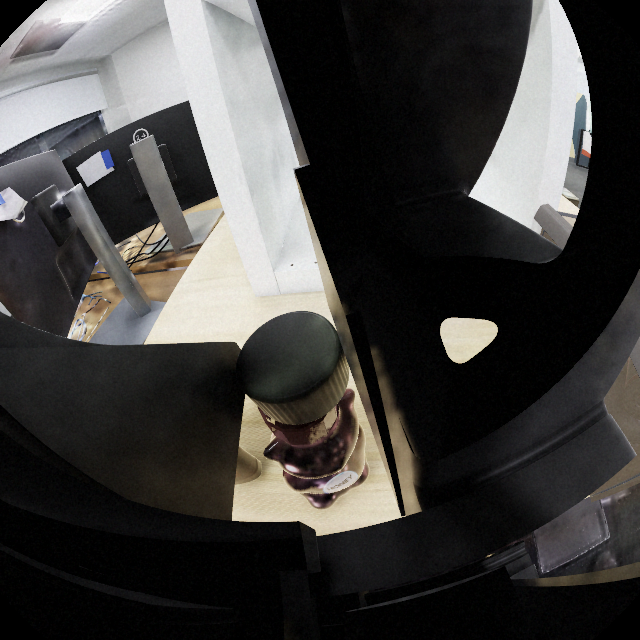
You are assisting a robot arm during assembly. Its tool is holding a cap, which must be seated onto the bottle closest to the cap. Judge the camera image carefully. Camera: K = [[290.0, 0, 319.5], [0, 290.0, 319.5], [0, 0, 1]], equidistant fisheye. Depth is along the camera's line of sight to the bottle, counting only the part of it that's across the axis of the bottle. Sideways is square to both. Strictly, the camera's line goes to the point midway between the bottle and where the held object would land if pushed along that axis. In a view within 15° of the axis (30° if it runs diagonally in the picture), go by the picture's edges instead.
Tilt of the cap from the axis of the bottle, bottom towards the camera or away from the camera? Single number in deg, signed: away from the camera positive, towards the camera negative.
3

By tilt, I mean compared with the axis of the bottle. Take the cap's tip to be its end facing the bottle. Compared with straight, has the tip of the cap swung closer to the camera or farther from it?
farther

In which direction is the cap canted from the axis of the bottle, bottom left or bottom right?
Right

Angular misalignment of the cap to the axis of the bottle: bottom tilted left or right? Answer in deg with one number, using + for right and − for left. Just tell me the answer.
8
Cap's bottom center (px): (300, 377)
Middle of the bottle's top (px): (294, 396)
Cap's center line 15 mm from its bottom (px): (287, 358)
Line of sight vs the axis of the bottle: 32°
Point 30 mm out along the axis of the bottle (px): (276, 354)
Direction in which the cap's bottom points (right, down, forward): [0.25, 0.60, 0.76]
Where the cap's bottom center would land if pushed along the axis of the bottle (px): (307, 395)
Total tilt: 8°
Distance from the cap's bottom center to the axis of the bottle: 5.6 mm
